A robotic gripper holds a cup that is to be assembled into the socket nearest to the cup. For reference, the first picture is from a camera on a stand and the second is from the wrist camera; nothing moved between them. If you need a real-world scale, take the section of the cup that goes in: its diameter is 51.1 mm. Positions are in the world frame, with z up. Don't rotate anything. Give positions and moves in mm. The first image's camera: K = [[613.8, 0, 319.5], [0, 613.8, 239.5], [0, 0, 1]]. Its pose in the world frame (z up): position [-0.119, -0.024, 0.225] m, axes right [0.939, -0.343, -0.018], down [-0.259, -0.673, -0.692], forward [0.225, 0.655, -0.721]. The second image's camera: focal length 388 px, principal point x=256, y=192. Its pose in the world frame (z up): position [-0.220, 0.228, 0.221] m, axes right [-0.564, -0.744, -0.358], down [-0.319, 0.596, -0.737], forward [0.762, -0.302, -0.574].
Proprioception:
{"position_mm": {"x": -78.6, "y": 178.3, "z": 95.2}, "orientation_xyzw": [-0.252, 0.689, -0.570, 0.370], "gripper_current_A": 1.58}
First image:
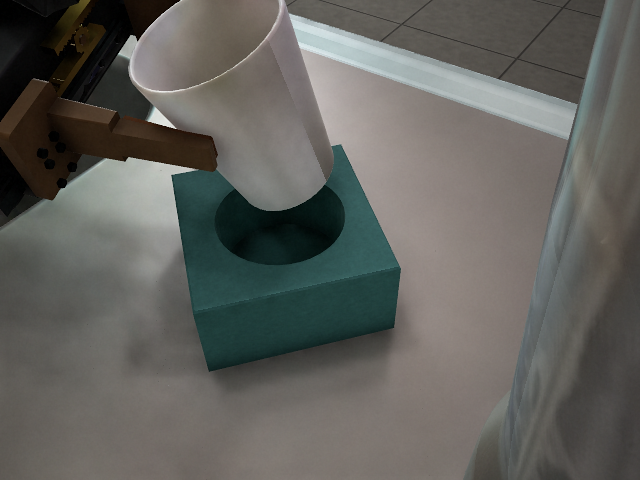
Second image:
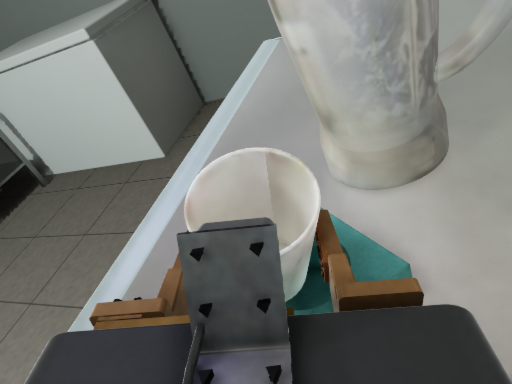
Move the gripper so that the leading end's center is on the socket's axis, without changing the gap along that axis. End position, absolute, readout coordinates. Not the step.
{"x": -88.0, "y": 162.3, "z": 95.2}
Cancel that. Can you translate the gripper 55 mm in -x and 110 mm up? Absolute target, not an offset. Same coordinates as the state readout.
{"x": -133.6, "y": 178.3, "z": 205.2}
